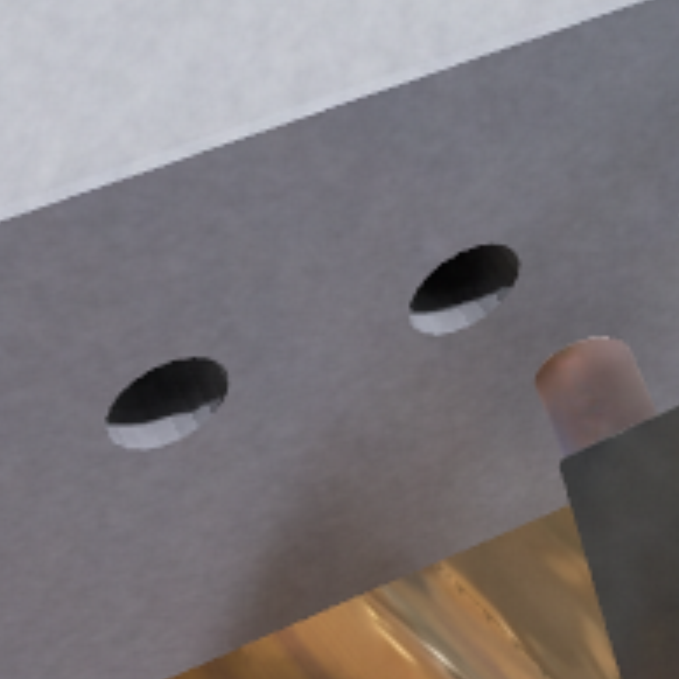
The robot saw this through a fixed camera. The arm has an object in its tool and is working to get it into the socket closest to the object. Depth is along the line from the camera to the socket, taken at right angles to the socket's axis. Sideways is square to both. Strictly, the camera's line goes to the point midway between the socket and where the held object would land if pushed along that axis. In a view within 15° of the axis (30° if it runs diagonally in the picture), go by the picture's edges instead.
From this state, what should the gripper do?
Tilt the object's rear end 12° to the right and 2° toward the viewer, pivoting on its leading end. Shift the object 3.9 mm to the left and 3.2 mm toward the viewer. Then guide it straight in.
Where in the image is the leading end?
(579,361)
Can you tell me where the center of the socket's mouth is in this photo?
(464,289)
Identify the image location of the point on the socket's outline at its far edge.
(484,316)
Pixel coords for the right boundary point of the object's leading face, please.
(626,340)
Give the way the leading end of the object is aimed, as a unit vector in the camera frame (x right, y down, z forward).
[-0.27, -0.75, 0.60]
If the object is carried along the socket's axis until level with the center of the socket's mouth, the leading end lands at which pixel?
(521,278)
